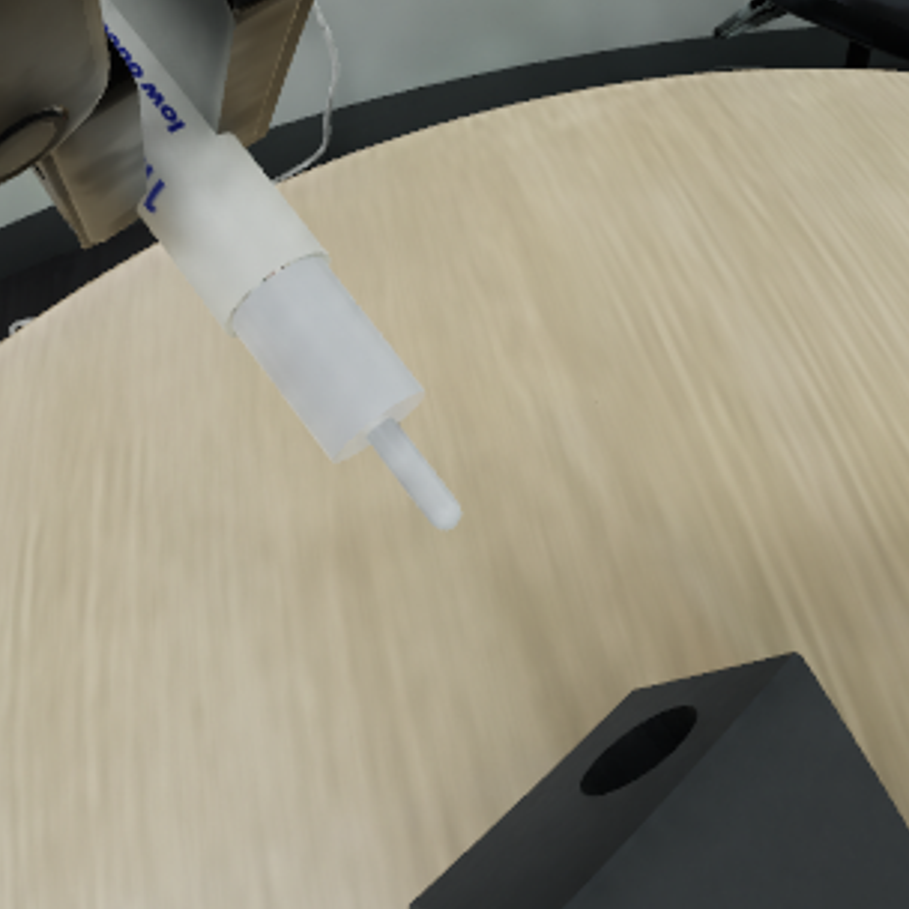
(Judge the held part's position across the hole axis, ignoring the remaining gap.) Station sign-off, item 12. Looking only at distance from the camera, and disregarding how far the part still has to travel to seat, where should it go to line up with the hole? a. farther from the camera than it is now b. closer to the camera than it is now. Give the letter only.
a
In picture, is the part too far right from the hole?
No
